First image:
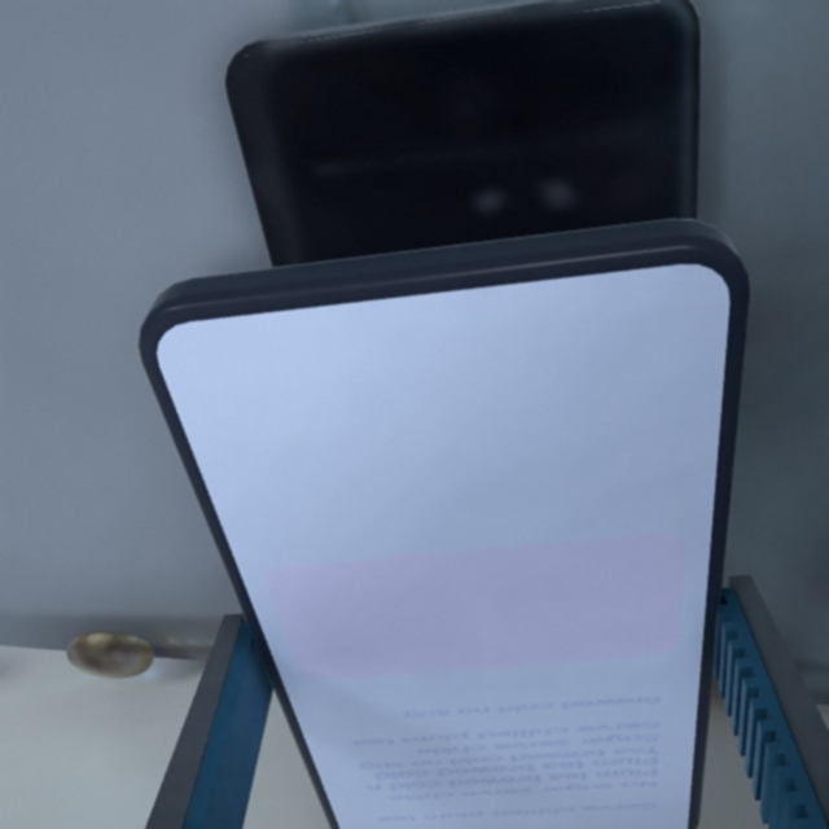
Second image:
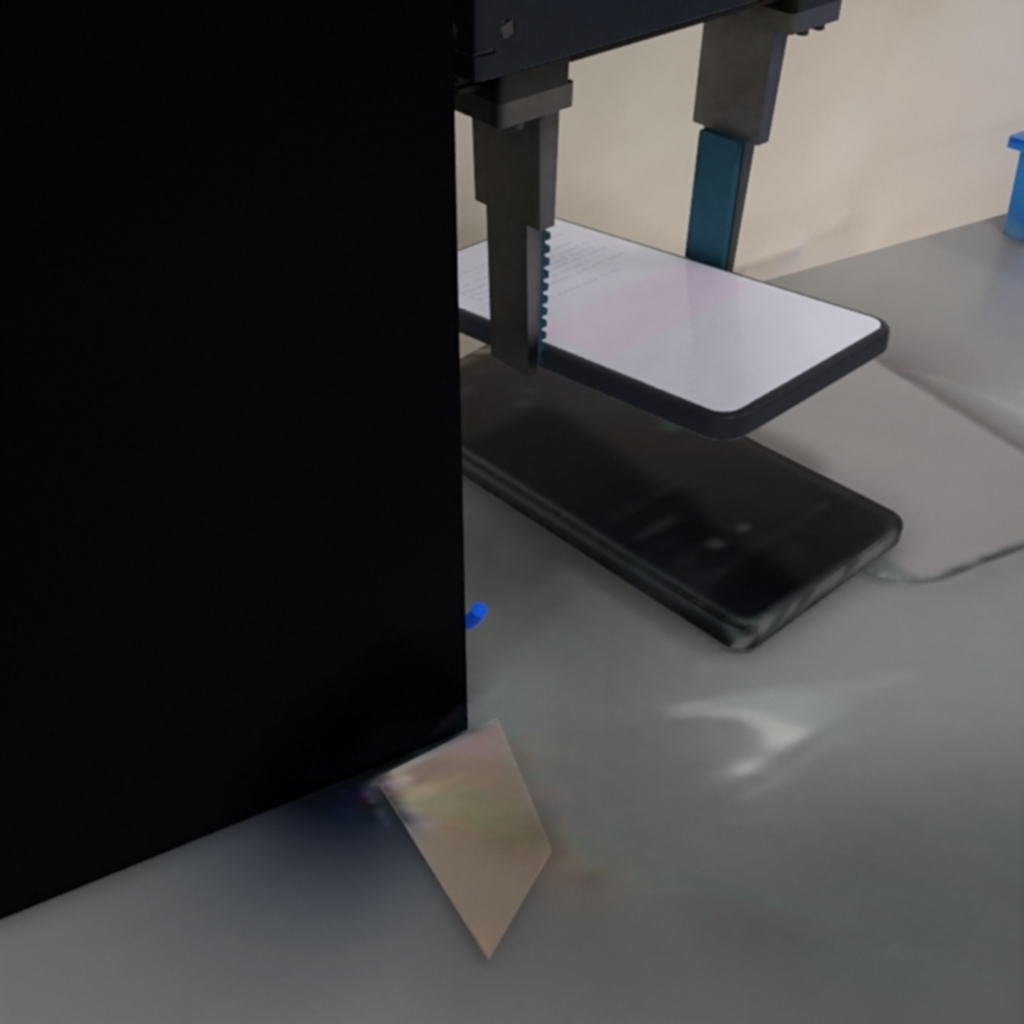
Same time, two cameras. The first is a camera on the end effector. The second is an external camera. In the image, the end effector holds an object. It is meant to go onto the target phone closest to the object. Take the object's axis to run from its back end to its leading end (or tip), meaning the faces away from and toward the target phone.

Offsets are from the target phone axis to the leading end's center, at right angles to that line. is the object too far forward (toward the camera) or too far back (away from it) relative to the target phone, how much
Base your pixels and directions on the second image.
too far back, 10 mm
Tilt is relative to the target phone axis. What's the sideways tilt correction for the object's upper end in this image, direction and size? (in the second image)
Right, 4°
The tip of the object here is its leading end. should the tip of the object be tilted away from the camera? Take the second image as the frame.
yes
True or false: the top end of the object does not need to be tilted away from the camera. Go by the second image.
True
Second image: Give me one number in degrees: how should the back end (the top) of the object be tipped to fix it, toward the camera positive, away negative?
+3°
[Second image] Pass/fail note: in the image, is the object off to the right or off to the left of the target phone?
Off to the left
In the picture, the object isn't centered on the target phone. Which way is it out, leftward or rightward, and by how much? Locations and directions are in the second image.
Leftward, 1 mm
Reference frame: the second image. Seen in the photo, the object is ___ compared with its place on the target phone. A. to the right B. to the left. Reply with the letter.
B
